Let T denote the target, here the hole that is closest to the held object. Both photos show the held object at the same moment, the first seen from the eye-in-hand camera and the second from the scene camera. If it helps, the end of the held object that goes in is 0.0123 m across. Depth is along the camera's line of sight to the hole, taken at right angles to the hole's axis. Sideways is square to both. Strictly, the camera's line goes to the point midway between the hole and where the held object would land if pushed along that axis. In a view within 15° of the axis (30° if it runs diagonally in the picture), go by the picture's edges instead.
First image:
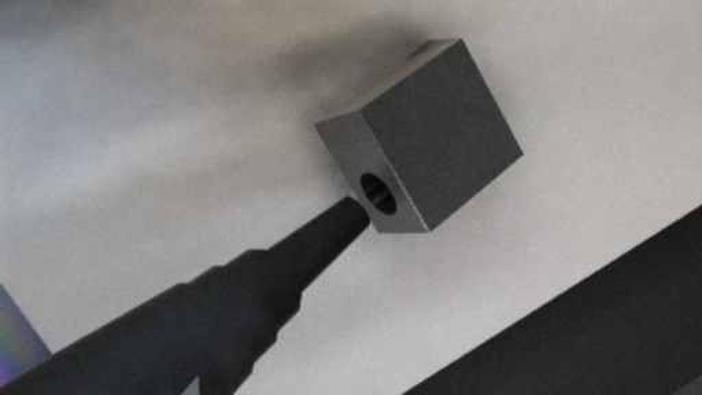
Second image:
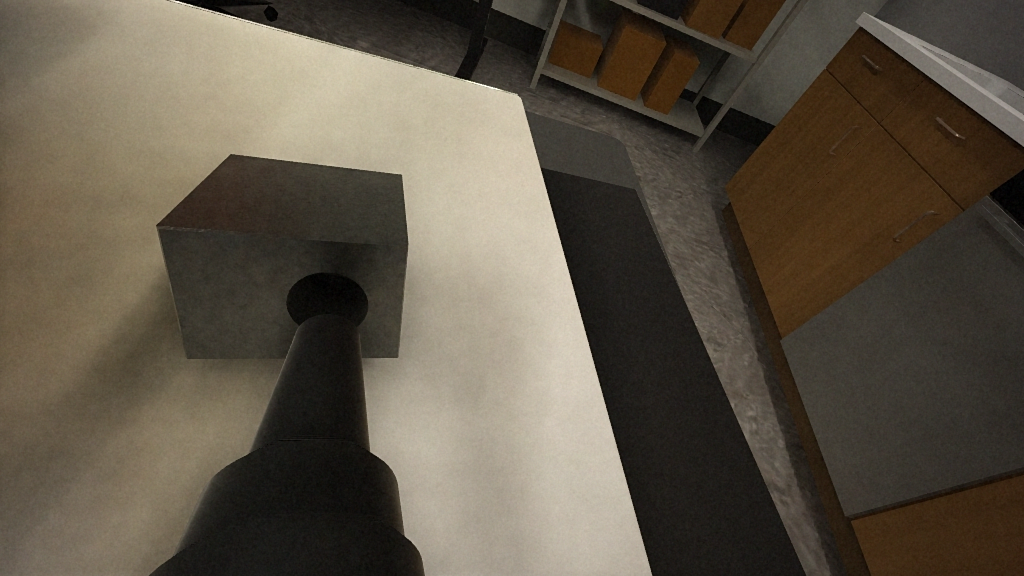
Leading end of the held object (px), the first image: [356, 211]
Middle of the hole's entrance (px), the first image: [378, 194]
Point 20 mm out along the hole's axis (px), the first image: [322, 236]
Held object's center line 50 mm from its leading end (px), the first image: [208, 332]
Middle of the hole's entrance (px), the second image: [328, 305]
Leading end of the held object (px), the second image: [328, 338]
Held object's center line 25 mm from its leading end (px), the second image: [310, 467]
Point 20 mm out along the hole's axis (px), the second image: [313, 385]
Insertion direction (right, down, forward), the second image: [-0.24, -0.53, 0.81]
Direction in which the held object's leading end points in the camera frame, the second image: [-0.26, -0.53, 0.81]
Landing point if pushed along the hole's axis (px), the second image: [332, 313]
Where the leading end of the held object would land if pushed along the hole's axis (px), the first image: [376, 196]
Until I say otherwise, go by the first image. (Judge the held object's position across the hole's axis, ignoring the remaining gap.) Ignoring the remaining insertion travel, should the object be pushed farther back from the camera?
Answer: No.
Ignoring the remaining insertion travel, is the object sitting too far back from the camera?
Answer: Yes.
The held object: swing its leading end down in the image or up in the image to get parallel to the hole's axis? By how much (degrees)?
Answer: Down, 1.2°
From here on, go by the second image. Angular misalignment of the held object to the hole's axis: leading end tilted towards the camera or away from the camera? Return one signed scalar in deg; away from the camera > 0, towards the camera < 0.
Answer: +0.4
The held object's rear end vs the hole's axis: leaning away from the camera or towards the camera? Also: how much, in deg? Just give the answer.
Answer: Towards, 0.4°
